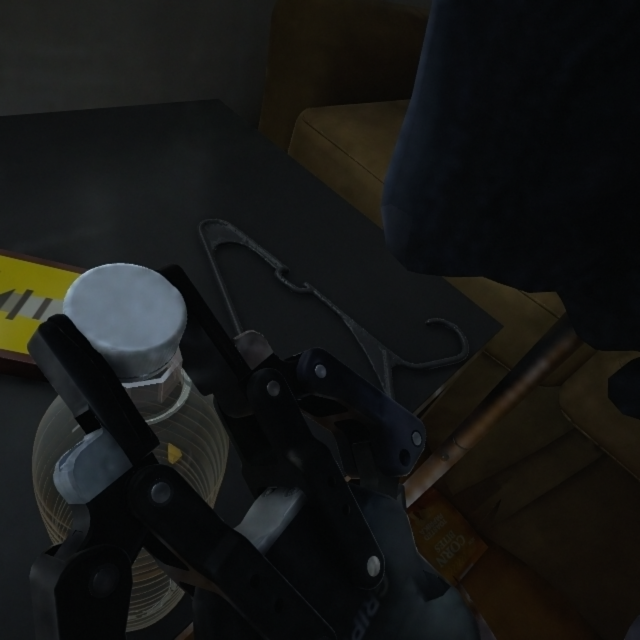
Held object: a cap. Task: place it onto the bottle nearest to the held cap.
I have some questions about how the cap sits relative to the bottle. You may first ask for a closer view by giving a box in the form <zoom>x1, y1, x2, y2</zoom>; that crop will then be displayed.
<zoom>0, 250, 220, 470</zoom>
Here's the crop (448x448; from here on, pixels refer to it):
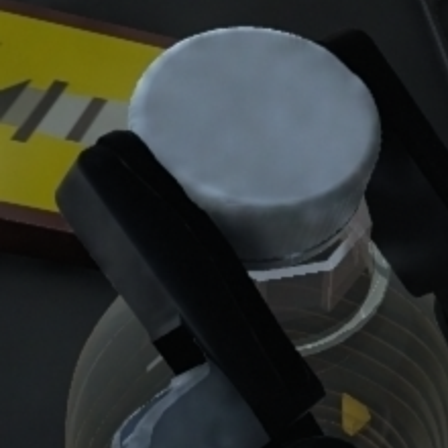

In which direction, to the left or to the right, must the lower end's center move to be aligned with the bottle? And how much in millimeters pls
4.0 mm right

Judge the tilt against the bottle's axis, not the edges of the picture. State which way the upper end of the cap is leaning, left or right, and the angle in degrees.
Right, 7 degrees

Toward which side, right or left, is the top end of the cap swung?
right

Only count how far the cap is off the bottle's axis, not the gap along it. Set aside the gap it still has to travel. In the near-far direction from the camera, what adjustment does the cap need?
Move it nearer the camera.

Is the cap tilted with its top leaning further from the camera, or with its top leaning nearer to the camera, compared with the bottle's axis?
Nearer

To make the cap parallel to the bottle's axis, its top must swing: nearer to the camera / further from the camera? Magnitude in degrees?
8° further

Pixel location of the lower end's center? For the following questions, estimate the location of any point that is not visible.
(250, 174)

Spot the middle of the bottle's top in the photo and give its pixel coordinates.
(283, 209)

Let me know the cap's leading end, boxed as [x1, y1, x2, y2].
[125, 86, 362, 272]

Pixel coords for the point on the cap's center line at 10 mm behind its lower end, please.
(259, 131)

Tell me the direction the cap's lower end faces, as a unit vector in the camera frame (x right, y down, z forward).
[-0.43, 0.55, 0.72]

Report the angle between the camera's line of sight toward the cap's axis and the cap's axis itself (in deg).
32

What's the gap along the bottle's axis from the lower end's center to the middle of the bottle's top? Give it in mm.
4.5 mm

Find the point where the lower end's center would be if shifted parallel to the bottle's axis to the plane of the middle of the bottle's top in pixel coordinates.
(250, 195)

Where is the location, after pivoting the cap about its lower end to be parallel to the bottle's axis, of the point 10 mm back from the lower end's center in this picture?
(249, 122)
